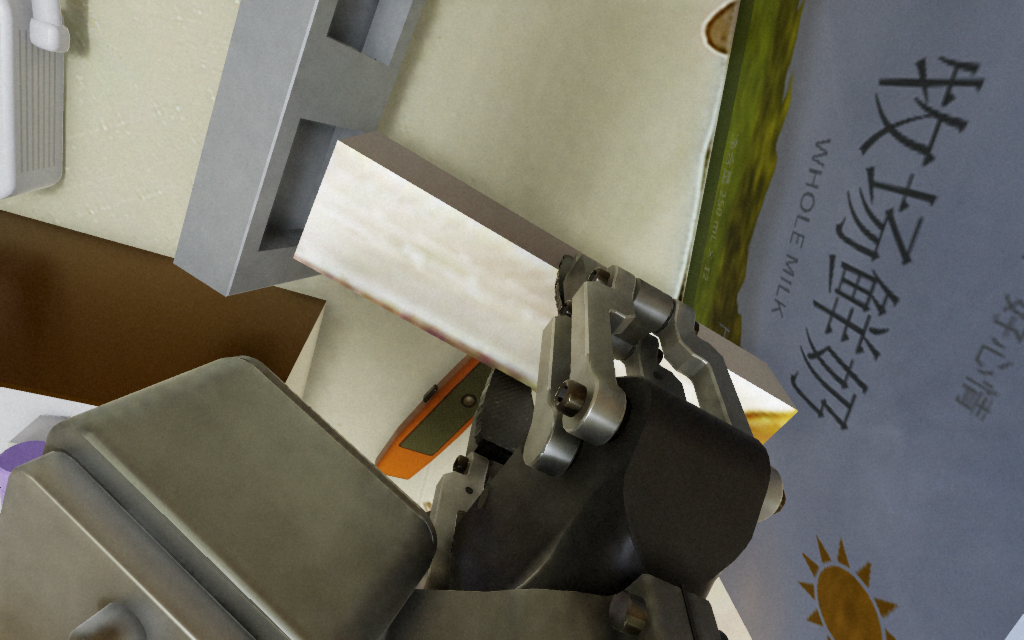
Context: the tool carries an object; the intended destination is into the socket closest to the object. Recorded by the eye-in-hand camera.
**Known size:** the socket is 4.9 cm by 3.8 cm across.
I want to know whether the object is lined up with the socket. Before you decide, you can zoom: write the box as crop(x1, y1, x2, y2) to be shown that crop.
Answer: crop(150, 0, 580, 430)
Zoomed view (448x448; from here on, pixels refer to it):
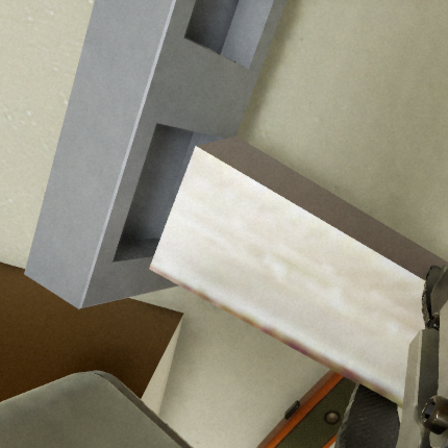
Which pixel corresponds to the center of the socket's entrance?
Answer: (170, 196)
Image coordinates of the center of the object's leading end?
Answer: (194, 200)
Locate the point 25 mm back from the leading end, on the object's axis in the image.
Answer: (257, 236)
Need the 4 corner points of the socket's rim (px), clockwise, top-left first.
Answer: (156, 123), (223, 137), (181, 252), (112, 262)
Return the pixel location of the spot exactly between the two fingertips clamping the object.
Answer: (415, 321)
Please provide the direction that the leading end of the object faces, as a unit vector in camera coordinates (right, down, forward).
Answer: [-0.86, -0.49, -0.12]
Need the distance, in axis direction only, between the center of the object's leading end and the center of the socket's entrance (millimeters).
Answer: 9 mm
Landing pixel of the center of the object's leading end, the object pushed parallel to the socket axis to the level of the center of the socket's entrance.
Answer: (172, 187)
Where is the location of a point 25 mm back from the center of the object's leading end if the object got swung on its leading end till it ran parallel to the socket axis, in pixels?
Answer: (252, 234)
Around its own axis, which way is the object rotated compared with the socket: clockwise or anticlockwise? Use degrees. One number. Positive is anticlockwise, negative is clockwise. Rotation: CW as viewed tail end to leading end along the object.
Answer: 6
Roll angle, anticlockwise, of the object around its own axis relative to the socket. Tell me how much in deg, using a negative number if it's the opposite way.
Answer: 6
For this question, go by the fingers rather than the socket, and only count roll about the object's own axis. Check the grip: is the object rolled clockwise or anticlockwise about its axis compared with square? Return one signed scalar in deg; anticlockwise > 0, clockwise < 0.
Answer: -1
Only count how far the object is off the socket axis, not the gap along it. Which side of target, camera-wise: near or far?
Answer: Near.
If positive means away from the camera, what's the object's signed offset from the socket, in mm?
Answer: -2 mm
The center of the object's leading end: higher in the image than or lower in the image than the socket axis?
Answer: Higher
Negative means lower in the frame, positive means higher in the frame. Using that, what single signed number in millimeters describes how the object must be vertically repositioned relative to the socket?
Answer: -3 mm
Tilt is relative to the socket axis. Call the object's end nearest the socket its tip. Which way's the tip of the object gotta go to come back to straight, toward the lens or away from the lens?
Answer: Away
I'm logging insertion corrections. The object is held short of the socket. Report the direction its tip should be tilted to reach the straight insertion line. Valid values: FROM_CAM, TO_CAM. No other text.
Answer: FROM_CAM
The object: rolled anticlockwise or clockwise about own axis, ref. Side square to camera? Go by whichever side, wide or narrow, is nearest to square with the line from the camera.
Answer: Anticlockwise
